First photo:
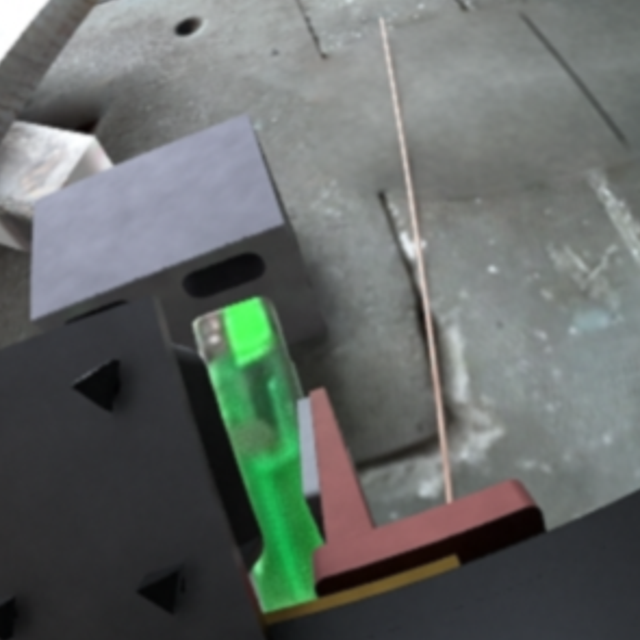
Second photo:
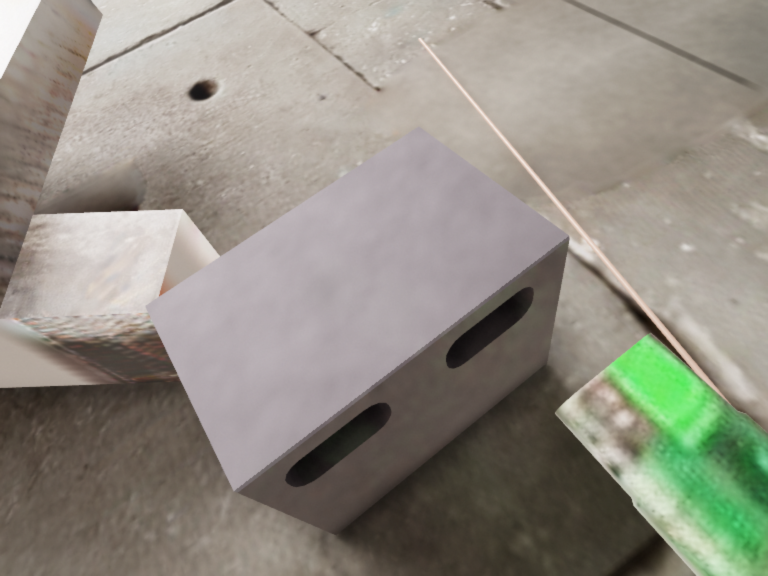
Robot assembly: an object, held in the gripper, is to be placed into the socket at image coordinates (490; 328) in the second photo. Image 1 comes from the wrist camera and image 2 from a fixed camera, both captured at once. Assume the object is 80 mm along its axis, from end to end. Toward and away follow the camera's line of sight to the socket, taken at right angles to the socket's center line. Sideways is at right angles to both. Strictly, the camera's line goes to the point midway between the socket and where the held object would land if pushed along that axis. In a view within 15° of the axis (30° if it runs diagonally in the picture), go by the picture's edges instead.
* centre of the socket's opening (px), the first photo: (223, 276)
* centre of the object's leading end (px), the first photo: (233, 315)
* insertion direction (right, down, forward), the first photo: [-0.29, -0.75, 0.59]
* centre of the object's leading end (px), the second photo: (602, 373)
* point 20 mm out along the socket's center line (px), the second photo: (557, 392)
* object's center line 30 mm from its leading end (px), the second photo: (757, 528)
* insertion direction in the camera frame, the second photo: [-0.57, -0.62, 0.54]
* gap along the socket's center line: 25.5 mm
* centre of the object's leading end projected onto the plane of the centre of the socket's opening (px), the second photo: (501, 283)
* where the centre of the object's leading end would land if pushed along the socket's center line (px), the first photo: (216, 242)
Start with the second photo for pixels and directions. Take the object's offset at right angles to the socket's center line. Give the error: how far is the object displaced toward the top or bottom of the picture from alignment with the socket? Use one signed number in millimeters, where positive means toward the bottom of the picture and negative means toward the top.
-8.5 mm
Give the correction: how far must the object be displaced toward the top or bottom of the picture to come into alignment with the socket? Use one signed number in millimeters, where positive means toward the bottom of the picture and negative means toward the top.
+8.5 mm
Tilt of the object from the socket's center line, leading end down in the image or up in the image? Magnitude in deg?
up, 3.5 deg
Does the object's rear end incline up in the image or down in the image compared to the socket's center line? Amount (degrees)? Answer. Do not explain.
down, 3.5 deg
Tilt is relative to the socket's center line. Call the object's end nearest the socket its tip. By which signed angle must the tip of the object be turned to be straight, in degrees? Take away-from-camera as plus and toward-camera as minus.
+6.5°
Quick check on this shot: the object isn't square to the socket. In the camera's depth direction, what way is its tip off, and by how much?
Toward the camera, 6.5°
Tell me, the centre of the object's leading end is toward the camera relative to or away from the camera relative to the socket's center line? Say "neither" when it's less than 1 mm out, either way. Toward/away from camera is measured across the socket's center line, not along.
toward
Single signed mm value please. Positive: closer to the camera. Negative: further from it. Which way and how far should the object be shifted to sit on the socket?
-13.4
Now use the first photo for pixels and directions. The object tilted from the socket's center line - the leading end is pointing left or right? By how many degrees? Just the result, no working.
left, 0.5 deg
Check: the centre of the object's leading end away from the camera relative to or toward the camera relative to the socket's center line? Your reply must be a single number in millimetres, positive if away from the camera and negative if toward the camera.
-15.8
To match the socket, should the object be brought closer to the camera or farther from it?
Farther
